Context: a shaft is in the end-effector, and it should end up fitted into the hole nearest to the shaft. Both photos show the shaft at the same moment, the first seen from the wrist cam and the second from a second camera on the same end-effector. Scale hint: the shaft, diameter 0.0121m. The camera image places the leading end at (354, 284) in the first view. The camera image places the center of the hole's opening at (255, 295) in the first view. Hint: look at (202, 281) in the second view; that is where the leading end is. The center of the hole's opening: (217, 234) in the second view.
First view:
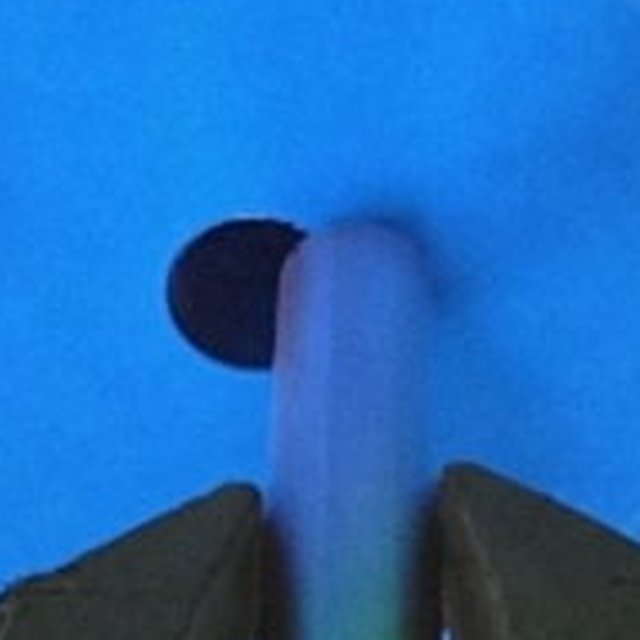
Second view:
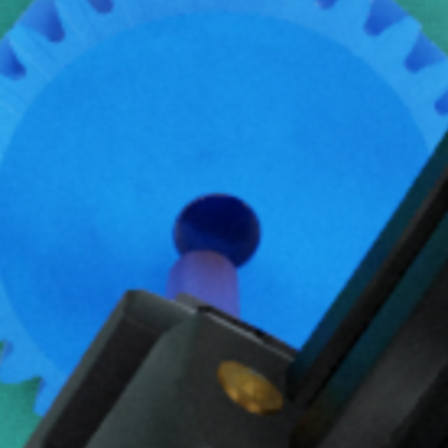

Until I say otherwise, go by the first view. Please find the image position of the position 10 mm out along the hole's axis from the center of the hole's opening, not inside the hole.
(249, 360)
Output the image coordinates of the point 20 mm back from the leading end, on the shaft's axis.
(352, 427)
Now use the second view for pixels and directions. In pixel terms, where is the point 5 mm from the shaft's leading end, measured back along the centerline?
(202, 293)
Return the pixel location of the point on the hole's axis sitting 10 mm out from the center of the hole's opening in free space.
(218, 257)
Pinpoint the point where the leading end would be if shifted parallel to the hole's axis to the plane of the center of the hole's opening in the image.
(202, 277)
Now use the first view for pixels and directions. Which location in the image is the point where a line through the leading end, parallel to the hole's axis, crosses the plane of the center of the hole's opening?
(354, 273)
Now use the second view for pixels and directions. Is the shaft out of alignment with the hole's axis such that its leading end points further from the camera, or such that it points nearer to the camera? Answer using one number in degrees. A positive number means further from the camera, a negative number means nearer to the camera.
1
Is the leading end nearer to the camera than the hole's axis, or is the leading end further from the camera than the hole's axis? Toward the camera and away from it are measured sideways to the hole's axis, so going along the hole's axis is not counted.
Further
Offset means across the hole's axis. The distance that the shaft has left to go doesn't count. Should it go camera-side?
Yes.
